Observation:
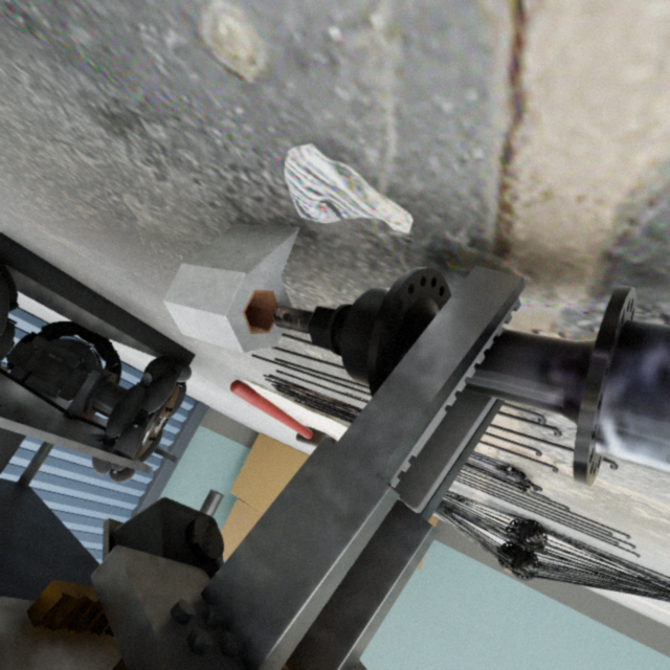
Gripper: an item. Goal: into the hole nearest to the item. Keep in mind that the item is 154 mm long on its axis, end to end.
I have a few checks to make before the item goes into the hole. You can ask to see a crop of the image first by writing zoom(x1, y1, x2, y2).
zoom(210, 200, 430, 420)
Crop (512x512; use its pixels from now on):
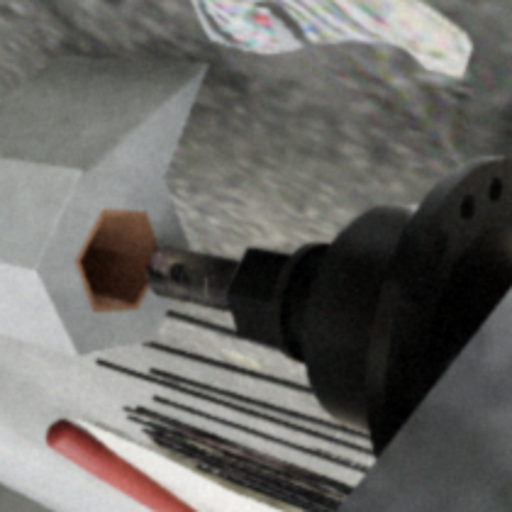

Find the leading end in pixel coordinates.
[160, 270]

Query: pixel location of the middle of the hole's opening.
[120, 261]

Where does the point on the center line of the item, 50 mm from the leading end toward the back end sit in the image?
[448, 332]

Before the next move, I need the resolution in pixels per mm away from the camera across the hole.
5.0

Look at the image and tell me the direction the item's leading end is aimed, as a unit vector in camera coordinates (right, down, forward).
[-0.77, -0.18, 0.61]

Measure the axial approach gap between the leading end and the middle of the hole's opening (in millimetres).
1.5 mm

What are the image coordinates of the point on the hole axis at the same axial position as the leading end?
[127, 262]

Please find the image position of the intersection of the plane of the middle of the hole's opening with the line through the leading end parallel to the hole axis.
[154, 269]

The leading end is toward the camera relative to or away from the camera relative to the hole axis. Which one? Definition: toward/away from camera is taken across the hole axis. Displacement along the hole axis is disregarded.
Away

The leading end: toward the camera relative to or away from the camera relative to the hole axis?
Away

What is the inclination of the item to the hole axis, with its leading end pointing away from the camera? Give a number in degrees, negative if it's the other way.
1

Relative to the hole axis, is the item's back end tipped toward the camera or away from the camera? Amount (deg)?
Toward, 1°
